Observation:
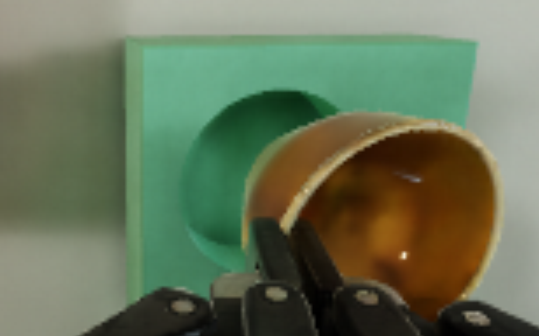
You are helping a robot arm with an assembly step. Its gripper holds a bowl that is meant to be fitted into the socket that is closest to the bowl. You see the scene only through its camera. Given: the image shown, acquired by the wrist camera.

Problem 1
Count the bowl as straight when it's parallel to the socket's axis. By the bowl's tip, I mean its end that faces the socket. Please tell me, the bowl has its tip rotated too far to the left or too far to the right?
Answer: Too far to the left.

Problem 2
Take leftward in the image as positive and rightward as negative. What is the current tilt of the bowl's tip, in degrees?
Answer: 11°

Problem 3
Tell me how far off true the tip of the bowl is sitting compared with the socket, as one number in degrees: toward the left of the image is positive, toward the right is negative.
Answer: 11°

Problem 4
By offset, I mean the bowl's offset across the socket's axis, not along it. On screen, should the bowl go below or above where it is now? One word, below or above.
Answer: below

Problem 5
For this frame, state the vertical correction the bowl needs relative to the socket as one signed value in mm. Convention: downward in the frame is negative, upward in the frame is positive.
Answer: -4 mm

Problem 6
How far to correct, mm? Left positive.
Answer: 4 mm

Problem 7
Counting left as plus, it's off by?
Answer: -4 mm

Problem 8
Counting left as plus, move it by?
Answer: 4 mm

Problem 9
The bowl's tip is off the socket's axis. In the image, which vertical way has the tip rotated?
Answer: Up

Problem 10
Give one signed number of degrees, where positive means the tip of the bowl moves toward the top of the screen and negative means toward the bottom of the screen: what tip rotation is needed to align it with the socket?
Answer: -6
